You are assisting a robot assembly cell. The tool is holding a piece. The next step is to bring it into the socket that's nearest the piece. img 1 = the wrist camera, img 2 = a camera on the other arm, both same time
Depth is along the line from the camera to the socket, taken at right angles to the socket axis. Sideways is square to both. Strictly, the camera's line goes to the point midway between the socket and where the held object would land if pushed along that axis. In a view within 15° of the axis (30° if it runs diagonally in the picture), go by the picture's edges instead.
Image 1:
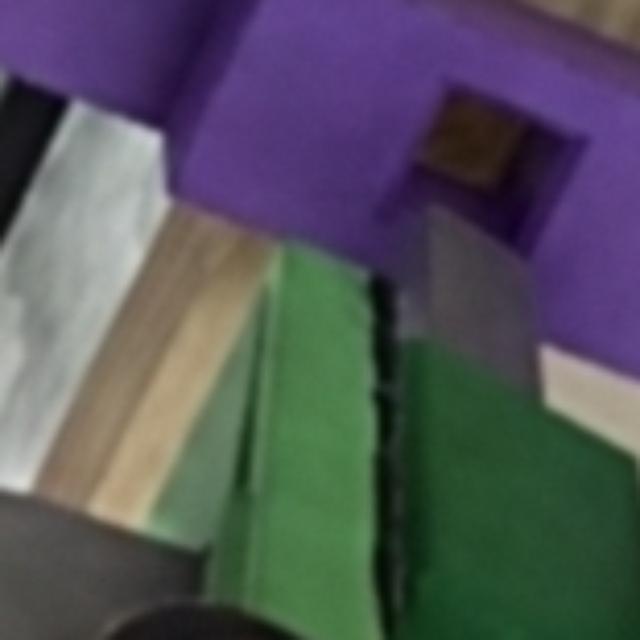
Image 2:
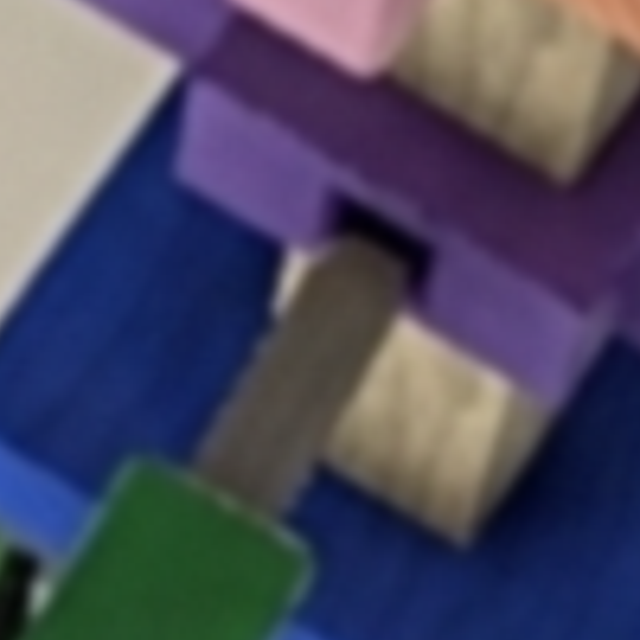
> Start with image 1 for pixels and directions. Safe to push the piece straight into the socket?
No. Tilt the piece's tail end 5 degrees to the right, pivoting on its leading end. Twist it 7 degrees anticlockwise, as seen from its tail end. Move the piece 3.5 mm to the right and 2.7 mm toward the viewer. Then push it straight in.
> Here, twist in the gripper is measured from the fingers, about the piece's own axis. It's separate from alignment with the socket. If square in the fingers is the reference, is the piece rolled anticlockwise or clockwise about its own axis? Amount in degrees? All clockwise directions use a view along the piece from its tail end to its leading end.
clockwise, 7 degrees
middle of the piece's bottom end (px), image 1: [443, 253]
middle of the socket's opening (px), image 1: [481, 177]
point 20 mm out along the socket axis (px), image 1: [523, 328]
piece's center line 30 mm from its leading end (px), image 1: [453, 519]
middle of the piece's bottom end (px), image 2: [372, 260]
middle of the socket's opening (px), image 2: [377, 245]
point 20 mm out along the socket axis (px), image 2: [248, 433]
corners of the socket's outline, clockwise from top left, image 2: [332, 188], [434, 251], [422, 302], [321, 240]
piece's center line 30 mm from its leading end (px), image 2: [201, 553]
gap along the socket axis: 3.4 mm
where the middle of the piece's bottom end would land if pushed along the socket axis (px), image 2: [394, 228]
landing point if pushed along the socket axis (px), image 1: [438, 229]
